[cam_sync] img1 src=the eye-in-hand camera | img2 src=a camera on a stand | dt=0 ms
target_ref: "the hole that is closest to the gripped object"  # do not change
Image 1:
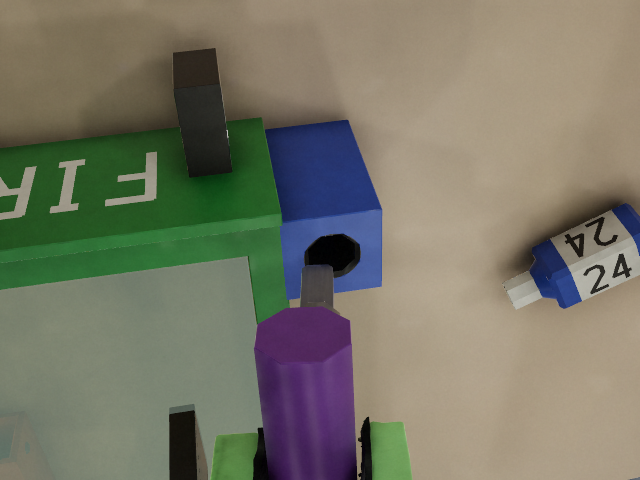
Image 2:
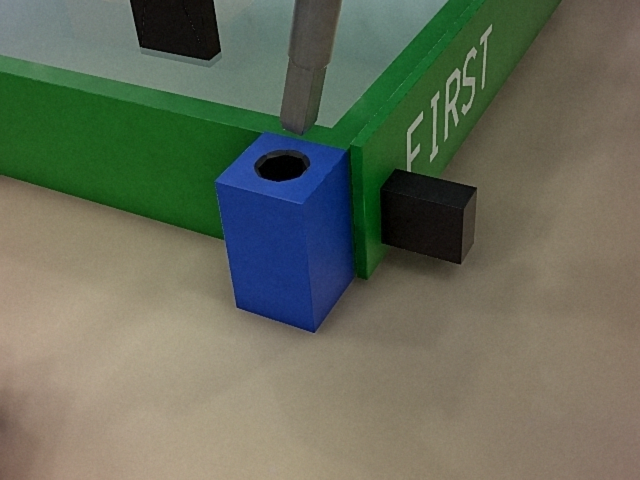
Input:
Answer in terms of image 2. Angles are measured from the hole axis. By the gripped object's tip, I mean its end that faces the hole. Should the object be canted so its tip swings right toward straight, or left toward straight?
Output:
Right
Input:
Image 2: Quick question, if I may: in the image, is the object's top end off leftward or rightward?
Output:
It is off 13° rightward.
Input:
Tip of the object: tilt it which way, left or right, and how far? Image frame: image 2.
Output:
13° to the right
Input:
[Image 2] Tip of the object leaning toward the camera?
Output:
Yes
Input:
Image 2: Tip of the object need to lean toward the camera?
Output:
No
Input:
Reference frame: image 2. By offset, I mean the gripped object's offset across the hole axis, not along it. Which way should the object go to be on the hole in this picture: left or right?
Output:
left
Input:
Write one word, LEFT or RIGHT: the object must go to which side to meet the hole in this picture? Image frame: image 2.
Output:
LEFT
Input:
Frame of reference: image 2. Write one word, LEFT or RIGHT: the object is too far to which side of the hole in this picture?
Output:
RIGHT
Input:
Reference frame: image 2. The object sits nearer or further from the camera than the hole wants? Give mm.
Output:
Further, 3 mm.
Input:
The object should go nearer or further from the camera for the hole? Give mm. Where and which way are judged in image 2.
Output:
Nearer, 3 mm.
